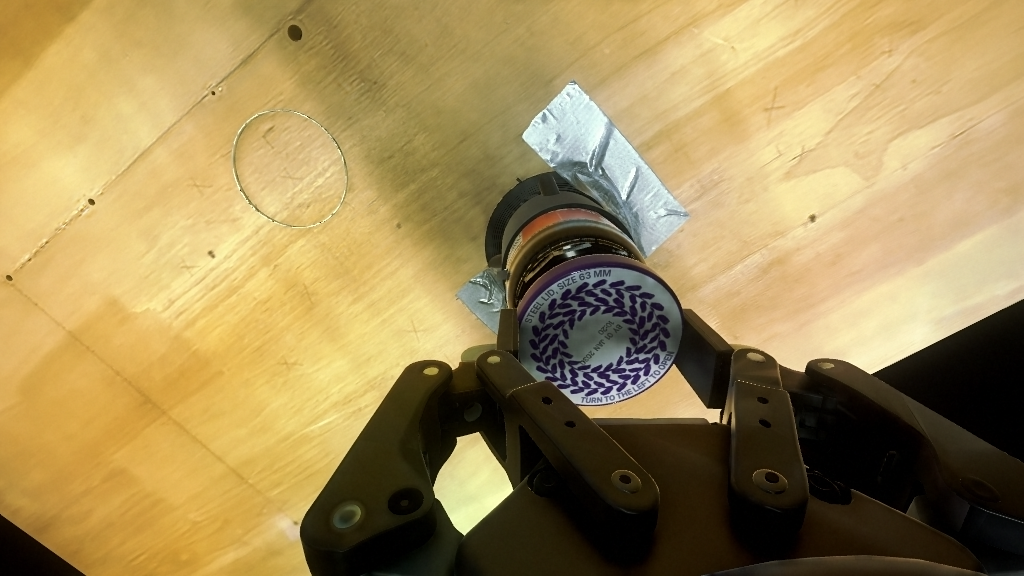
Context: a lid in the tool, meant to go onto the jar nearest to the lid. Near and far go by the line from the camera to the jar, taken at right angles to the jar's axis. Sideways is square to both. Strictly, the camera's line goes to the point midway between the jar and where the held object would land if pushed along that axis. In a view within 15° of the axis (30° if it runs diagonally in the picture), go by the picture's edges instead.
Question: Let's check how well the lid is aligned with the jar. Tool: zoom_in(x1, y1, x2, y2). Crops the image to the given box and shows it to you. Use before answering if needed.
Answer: zoom_in(500, 200, 760, 460)
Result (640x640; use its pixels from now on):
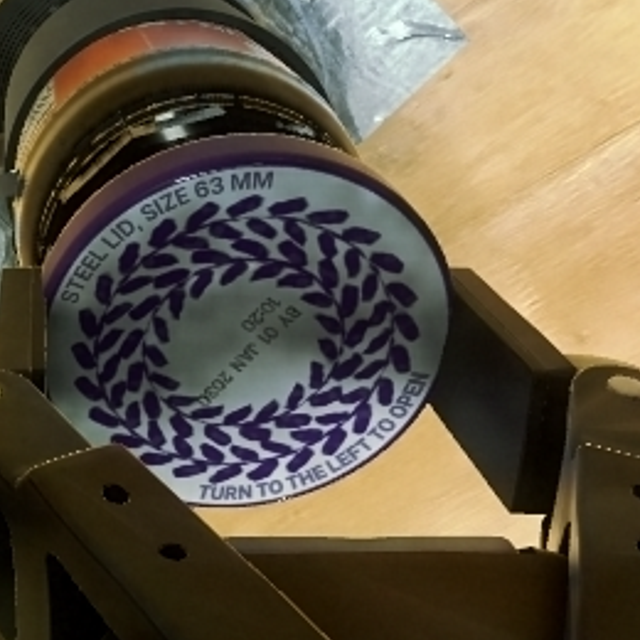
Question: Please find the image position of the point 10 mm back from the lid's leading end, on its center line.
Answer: [244, 351]
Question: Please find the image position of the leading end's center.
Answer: [232, 316]
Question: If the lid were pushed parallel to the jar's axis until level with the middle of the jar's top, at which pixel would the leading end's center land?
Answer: [226, 303]
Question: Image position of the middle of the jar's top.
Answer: [216, 286]
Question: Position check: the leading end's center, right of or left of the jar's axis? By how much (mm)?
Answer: Right, 0.4 mm
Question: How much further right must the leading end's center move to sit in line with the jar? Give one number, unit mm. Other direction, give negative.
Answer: -0.4
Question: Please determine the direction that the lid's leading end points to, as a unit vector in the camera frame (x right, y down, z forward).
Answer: [-0.01, -0.45, 0.89]
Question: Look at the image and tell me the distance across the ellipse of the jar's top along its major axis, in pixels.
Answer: 353 px
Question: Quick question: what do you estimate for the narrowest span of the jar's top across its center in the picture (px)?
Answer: 317 px
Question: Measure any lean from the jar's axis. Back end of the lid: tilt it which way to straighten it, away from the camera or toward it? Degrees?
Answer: Toward the camera, 8°
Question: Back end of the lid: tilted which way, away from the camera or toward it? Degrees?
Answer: Away from the camera, 8°
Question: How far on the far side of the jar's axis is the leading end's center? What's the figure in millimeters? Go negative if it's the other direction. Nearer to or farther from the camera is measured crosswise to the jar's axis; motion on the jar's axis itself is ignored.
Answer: +3.5
